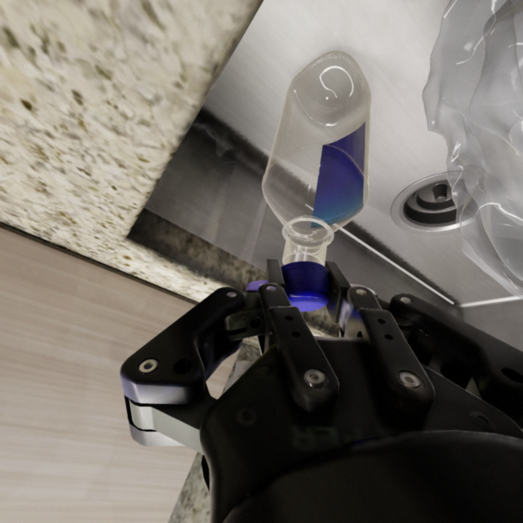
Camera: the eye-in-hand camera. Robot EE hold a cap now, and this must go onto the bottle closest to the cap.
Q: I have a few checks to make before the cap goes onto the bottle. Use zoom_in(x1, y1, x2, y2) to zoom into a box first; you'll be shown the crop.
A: zoom_in(250, 210, 350, 310)
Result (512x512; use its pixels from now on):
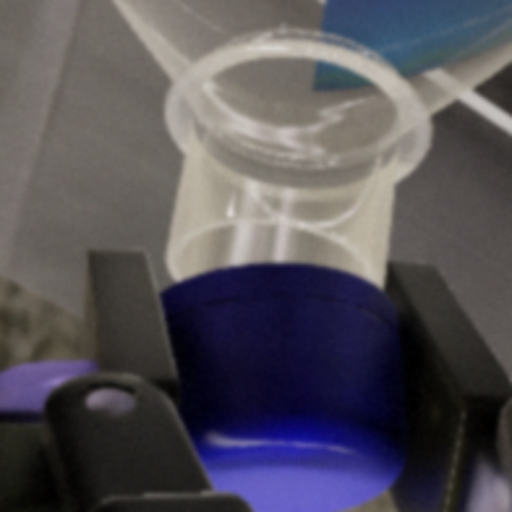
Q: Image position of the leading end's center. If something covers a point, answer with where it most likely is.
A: (265,323)
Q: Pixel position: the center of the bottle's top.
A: (273,273)
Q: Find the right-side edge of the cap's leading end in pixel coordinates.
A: (395,321)
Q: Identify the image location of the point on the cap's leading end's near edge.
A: (274,260)
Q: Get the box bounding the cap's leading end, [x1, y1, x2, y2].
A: [136, 260, 395, 377]
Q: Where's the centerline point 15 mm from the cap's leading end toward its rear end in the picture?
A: (273,444)
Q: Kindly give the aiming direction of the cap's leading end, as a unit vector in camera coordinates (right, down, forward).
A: [0.01, -0.87, 0.49]
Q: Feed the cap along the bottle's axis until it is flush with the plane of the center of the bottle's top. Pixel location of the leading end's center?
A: (270,287)
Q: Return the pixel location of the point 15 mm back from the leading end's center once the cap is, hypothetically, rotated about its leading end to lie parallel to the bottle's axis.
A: (247,441)
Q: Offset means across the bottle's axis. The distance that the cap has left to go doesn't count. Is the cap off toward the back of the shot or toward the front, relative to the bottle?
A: Toward the back
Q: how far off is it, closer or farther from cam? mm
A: farther, 3 mm
